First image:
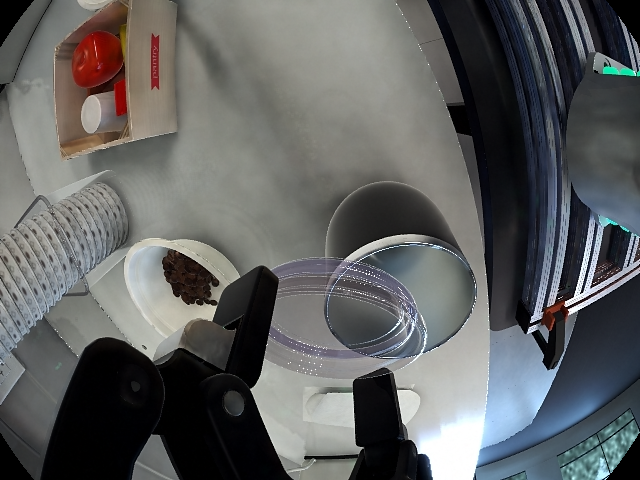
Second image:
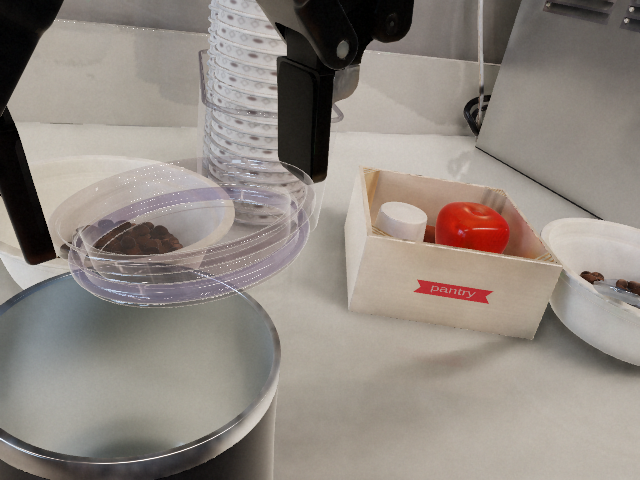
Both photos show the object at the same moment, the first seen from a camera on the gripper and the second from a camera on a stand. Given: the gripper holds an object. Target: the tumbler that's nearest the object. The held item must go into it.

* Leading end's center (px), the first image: (332, 312)
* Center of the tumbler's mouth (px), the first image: (403, 312)
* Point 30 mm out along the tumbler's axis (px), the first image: (411, 361)
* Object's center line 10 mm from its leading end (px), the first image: (329, 332)
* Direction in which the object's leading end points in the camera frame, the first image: [0.13, -0.65, 0.75]
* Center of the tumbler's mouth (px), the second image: (135, 339)
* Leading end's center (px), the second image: (195, 246)
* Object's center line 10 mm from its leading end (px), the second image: (190, 218)
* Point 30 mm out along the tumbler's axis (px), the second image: (135, 242)
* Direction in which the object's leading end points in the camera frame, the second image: [0.06, 0.89, 0.45]
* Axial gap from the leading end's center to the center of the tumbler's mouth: 11 mm
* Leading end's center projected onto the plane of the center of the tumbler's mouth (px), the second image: (193, 275)
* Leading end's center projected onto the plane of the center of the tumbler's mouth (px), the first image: (334, 297)
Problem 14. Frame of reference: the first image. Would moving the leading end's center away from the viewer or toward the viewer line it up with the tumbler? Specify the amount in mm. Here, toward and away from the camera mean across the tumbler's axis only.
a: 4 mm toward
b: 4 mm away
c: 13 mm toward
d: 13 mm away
d
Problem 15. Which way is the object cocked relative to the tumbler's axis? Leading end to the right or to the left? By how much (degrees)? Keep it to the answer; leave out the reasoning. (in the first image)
3.3° right
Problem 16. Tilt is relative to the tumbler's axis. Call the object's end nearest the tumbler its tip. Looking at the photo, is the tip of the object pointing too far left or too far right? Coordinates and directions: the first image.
It's pointing too far right.
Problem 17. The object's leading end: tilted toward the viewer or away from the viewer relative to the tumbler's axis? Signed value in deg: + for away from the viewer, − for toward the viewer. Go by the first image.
-12.9
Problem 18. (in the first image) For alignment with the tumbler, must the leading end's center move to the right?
Yes
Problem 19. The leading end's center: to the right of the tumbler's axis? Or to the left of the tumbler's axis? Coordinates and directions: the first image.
Left
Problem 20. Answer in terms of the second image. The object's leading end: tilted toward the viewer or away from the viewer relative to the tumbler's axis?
Toward
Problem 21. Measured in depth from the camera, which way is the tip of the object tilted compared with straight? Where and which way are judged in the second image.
Toward the camera
